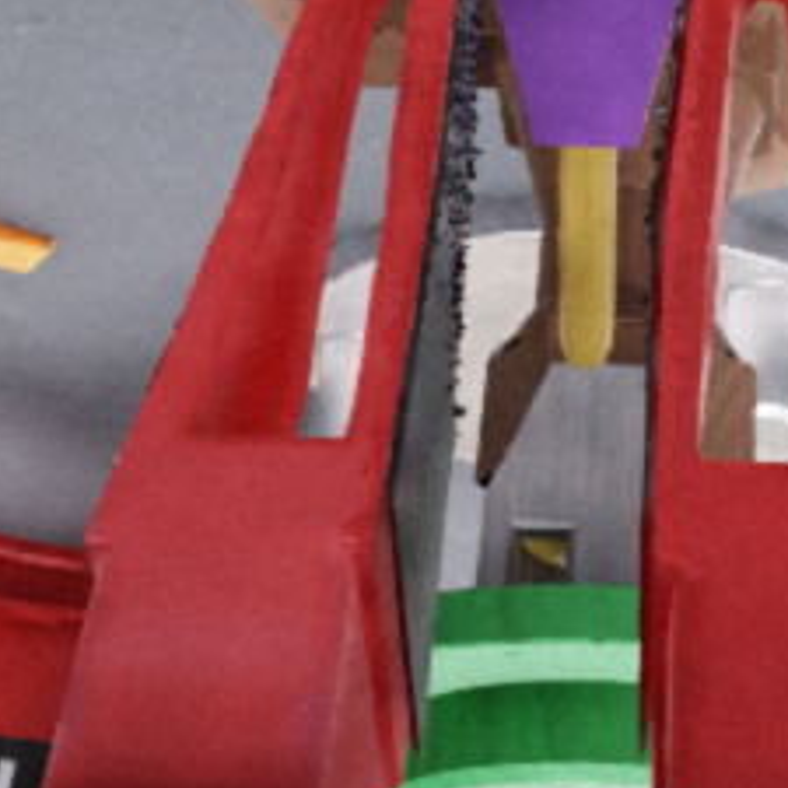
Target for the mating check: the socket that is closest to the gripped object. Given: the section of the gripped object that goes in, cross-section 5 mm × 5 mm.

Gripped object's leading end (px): (587, 349)
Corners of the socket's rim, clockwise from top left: (515, 525), (570, 527), (566, 588), (509, 586)
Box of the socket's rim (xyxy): [509, 525, 570, 588]
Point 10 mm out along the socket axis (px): (535, 524)
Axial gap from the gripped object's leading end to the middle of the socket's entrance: 30 mm
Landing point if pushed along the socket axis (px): (597, 459)
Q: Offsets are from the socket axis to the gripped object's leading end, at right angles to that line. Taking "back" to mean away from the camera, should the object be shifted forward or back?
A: forward
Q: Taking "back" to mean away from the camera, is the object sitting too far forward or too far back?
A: too far back
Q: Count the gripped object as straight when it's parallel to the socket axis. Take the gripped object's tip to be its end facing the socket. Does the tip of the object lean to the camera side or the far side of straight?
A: It leans to the camera side, by 11°.
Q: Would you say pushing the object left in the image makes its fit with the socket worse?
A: No
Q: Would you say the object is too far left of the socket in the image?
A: No
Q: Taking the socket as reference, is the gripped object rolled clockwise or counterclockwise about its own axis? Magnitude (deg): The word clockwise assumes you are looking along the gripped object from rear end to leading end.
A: Counterclockwise, 1 degree
